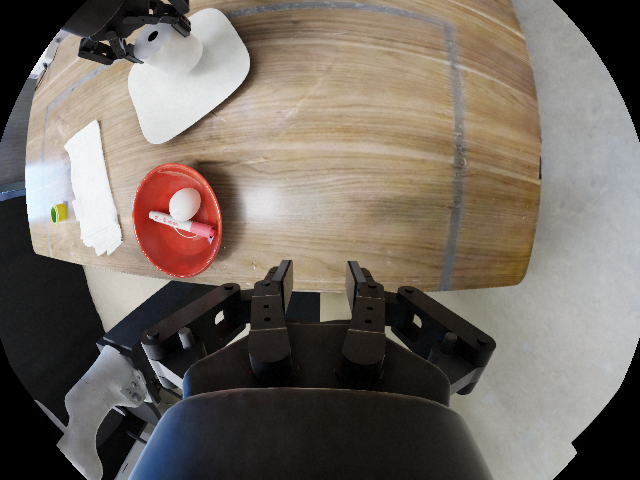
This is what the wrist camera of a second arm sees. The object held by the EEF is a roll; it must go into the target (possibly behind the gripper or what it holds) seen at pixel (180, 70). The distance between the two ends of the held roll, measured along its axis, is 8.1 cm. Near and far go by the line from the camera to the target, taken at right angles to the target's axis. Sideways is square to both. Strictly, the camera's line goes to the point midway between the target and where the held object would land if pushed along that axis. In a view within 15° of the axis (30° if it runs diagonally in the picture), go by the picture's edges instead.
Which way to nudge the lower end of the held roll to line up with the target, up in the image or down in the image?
down
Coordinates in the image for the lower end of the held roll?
(183, 57)
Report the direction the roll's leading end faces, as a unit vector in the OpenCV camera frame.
[0.01, -0.29, 0.96]
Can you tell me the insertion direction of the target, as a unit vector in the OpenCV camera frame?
[0.01, -0.26, 0.97]
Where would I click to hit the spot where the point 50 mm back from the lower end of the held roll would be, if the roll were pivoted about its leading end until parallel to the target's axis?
(165, 43)
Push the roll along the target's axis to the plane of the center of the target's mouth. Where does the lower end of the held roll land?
(189, 61)
